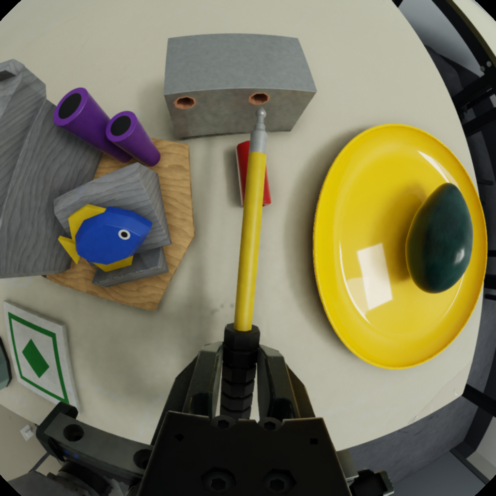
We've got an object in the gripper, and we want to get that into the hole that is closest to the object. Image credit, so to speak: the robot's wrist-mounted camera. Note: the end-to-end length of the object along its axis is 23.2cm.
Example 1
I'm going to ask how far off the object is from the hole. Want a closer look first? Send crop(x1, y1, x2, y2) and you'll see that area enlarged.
crop(220, 90, 320, 190)
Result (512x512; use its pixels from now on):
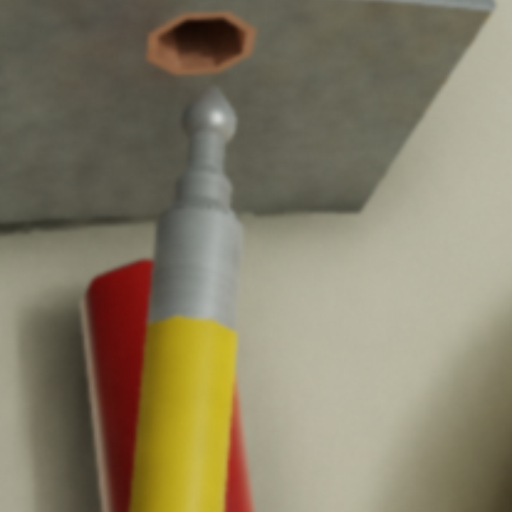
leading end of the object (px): (211, 89)
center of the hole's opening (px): (201, 44)
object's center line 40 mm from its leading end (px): (183, 425)
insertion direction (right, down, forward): [-0.12, -0.99, 0.00]
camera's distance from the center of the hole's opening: 14.3 cm
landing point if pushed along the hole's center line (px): (200, 31)
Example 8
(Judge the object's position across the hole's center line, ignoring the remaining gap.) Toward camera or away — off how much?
2.5 mm toward the camera.
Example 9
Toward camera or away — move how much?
2.5 mm away from the camera.
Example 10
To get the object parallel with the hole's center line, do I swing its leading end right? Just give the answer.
no
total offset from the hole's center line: 2.5 mm
